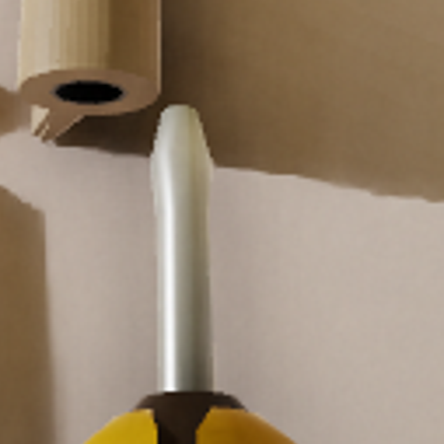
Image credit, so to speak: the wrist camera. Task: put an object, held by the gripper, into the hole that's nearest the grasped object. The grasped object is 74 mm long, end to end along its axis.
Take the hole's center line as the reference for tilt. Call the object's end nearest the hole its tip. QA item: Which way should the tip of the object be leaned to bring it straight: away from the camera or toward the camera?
The tip should be leaned 7° toward the camera.
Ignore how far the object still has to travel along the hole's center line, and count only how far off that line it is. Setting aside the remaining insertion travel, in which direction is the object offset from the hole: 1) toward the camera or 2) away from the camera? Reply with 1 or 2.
1
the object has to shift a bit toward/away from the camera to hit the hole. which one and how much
away, 4.3 mm
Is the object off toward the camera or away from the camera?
toward the camera
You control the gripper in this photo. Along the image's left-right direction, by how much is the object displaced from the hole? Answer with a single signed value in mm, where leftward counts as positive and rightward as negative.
-8.6 mm
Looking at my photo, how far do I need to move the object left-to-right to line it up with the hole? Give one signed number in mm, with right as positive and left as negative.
-8.6 mm
